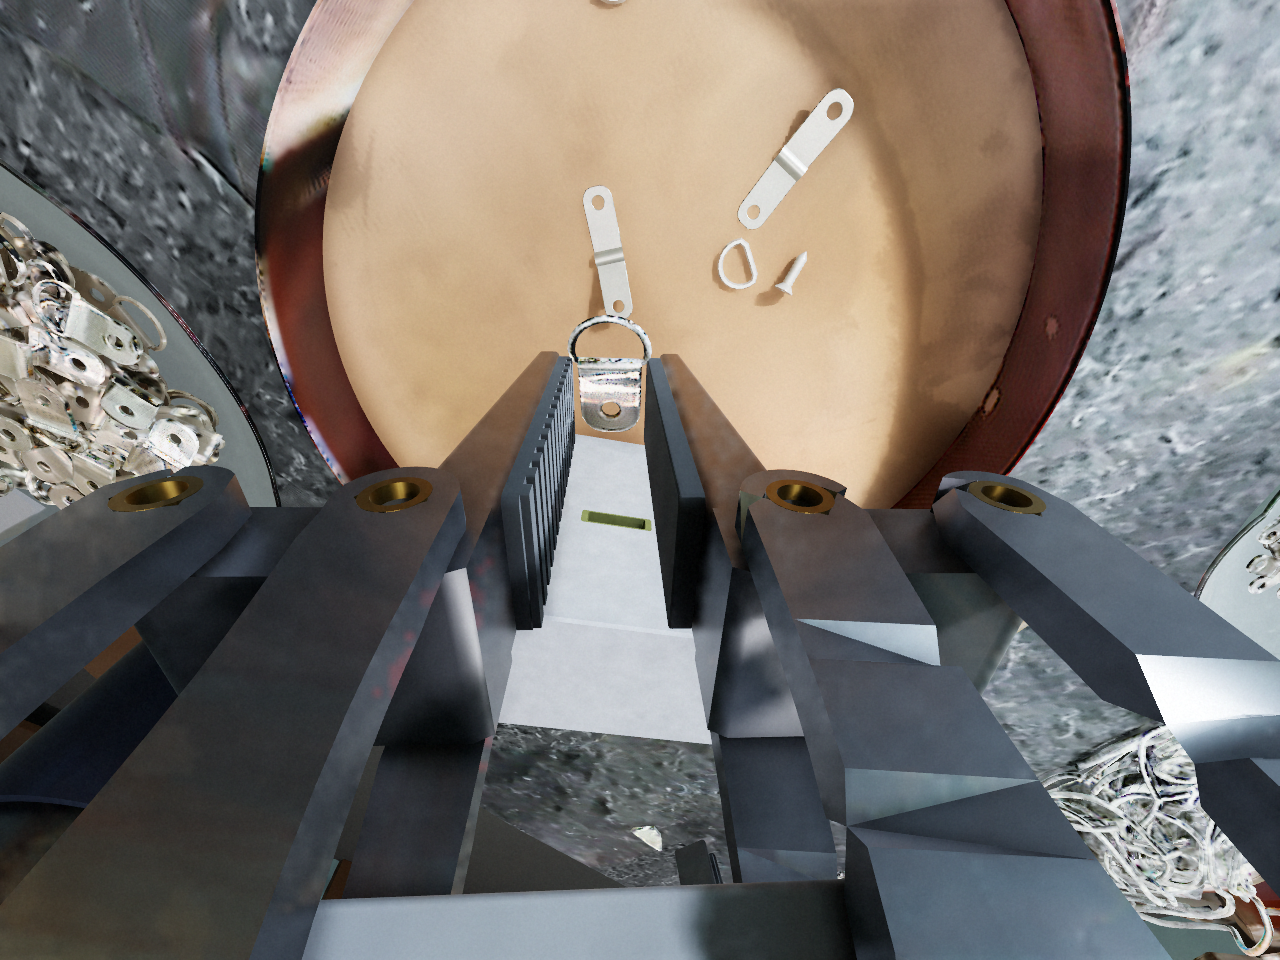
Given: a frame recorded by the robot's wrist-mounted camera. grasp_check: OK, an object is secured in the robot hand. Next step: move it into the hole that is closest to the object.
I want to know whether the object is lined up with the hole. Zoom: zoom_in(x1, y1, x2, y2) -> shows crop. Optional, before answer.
zoom_in(370, 250, 720, 600)
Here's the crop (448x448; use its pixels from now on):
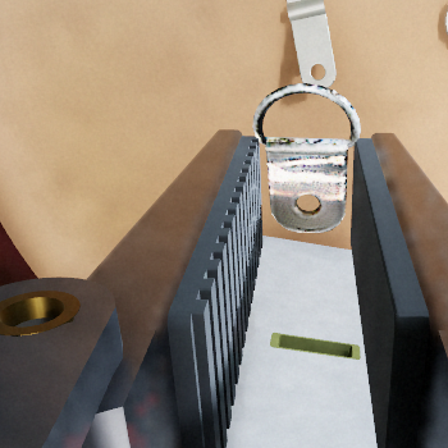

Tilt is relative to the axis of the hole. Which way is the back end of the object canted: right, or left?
It's canted left.

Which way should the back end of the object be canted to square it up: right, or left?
It should be canted right.

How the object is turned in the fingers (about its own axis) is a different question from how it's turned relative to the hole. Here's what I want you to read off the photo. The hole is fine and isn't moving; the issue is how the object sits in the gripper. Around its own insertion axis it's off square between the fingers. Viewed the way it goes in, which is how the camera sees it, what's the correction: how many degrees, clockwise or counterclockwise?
3 degrees counterclockwise

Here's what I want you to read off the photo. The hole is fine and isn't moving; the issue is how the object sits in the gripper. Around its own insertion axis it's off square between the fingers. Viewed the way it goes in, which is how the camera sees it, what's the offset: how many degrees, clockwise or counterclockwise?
3 degrees clockwise

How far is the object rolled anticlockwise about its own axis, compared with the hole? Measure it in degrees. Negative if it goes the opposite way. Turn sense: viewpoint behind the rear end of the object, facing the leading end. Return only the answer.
0

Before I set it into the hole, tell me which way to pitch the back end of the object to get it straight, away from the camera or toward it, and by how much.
Away from the camera by 14°

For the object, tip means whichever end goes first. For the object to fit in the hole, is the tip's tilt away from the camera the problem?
Yes

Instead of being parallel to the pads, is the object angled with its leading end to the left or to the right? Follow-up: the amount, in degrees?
right, 1°

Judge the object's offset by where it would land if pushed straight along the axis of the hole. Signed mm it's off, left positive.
6 mm

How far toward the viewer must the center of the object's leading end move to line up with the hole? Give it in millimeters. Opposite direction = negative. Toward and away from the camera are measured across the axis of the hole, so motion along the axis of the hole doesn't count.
0

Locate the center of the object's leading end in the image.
(308, 231)

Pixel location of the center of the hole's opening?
(315, 346)

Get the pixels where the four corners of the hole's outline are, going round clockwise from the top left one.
(279, 334), (352, 345), (352, 357), (277, 346)

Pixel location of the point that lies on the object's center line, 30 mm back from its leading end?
(305, 86)

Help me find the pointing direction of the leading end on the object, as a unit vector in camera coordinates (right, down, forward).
[-0.03, 0.71, 0.70]

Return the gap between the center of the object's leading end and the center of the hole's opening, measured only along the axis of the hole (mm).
27 mm

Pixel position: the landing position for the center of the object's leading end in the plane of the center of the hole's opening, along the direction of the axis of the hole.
(290, 341)

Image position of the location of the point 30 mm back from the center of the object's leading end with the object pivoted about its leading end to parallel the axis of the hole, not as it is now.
(335, 75)
